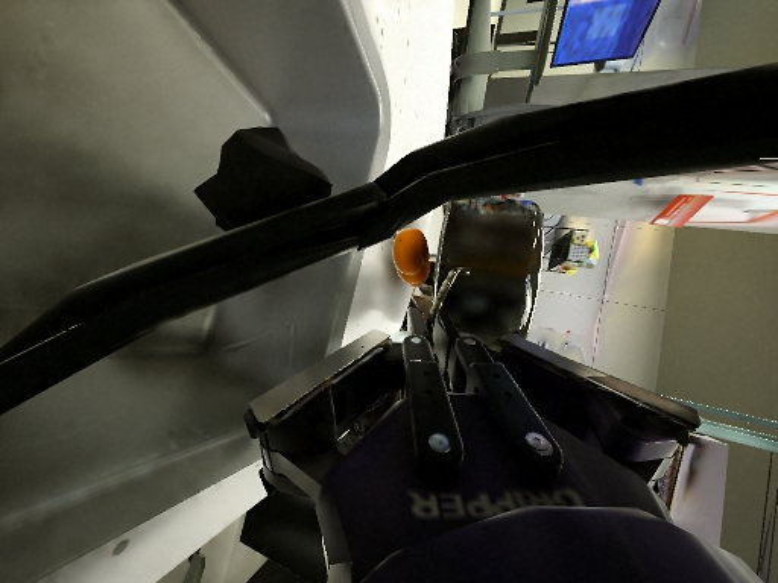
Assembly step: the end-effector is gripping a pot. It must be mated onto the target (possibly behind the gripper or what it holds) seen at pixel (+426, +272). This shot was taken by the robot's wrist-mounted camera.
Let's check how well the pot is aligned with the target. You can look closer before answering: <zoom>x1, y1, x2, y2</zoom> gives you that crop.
<zoom>360, 200, 600, 440</zoom>
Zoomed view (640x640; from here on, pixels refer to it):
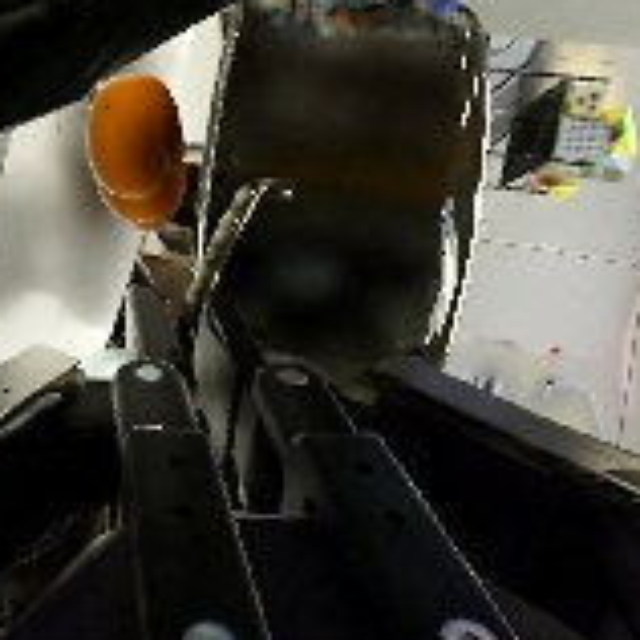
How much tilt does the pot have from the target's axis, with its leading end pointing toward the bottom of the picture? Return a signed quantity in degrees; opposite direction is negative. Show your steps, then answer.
Leading end at (234, 194)
50 mm back along its center line: (406, 212)
If it were straight, that would be at (404, 221)
The difference has a component of 8.7 px toward the top of the picture
At about 3.44 px/mm, that's 8.7 / 3.44 = 2.5 mm
Its tail end leans asin(2.5 / 50) = 3° that way, so its leading end points toward the bottom of the picture
Final answer: 3
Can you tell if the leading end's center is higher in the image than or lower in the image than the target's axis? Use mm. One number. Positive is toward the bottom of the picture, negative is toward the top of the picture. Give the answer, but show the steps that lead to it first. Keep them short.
Leading end at (234, 194), target at (176, 193)
Gap along the axis ≈ 17.4 mm
Pushed straight on, it lands at (179, 185)
Its miss has a component of 7.7 px toward the top of the picture
Scale that way ≈ 3.15 px/mm
Offset = 7.7 / 3.15 = 2.4 mm
Final answer: -2.4
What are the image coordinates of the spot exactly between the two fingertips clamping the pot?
(176, 320)
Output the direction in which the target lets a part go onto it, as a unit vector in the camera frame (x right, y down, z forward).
[-0.94, -0.18, 0.31]
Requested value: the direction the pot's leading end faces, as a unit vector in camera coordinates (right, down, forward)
[-0.94, -0.13, 0.32]
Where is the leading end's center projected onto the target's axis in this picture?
(231, 201)
